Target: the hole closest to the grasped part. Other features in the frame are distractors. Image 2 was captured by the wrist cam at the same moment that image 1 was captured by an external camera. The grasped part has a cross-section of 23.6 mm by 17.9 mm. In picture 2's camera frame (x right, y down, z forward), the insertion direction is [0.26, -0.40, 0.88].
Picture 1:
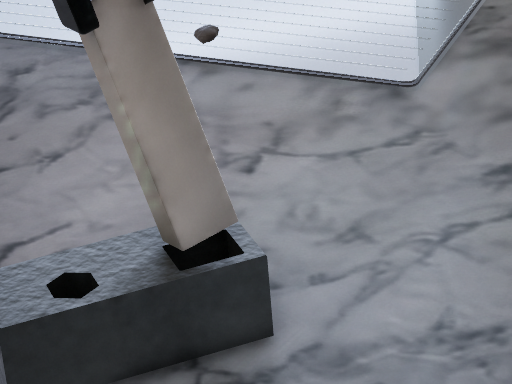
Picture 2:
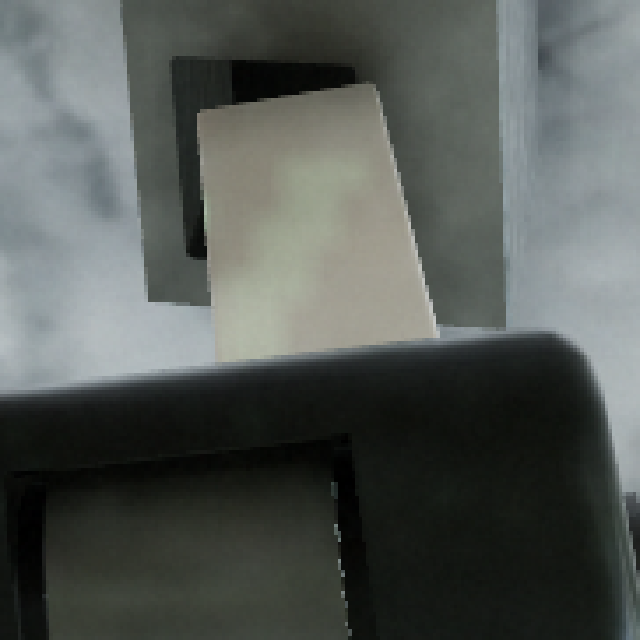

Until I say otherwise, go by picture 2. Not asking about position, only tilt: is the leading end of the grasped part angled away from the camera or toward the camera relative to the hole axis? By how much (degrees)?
Away, 15°
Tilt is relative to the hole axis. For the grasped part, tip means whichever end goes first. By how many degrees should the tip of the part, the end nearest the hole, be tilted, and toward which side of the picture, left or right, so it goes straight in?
9° to the right
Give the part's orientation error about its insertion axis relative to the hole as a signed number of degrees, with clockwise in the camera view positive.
-7°
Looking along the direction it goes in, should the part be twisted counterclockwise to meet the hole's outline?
No.
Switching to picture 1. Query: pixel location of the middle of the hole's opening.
[203, 249]
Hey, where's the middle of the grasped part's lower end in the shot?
[201, 231]
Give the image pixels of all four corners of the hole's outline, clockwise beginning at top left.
[161, 246], [225, 228], [244, 253], [179, 271]
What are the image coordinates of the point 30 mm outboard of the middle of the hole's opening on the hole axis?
[195, 175]
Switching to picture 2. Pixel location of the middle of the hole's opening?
[268, 164]
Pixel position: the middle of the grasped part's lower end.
[304, 204]
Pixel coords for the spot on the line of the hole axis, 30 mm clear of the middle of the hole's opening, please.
[212, 343]
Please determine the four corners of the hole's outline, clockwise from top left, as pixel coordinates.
[169, 55], [355, 65], [366, 271], [186, 257]
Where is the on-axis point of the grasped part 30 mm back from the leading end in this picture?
[325, 334]
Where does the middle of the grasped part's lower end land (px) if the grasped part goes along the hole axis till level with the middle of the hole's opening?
[312, 178]
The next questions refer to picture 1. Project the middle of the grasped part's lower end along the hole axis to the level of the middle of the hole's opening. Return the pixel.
[202, 243]
